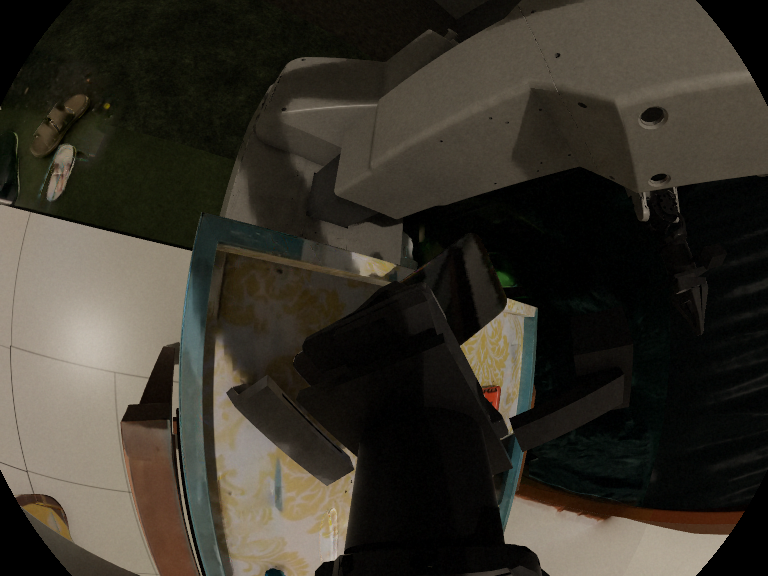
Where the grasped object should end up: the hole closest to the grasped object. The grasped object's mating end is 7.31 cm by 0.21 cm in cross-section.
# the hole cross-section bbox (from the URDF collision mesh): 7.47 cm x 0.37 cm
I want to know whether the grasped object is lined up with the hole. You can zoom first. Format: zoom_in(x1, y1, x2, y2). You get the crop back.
zoom_in(220, 156, 640, 576)
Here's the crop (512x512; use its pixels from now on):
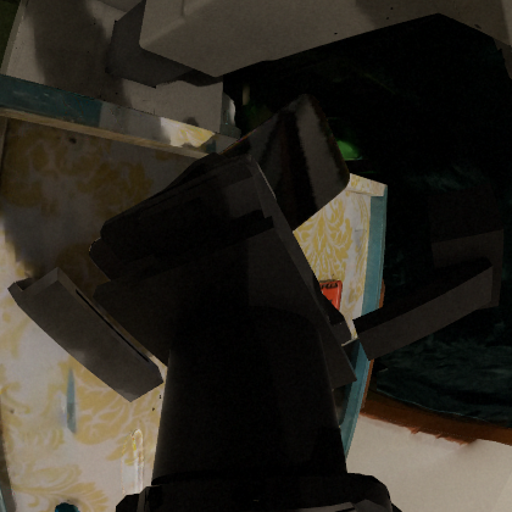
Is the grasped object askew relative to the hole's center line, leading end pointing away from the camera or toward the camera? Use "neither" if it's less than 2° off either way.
away
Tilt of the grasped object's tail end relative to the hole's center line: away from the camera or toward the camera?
toward
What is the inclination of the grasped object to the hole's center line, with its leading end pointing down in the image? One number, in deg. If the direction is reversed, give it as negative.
-1
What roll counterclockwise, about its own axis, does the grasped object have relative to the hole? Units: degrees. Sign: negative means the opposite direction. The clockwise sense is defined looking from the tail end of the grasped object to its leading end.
0
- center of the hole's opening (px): (114, 330)
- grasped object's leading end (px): (120, 292)
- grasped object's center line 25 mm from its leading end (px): (154, 269)
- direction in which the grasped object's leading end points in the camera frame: [-0.81, 0.57, -0.10]
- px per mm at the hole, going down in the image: 1.6
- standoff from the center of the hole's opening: 18 mm
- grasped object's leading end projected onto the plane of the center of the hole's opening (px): (97, 307)
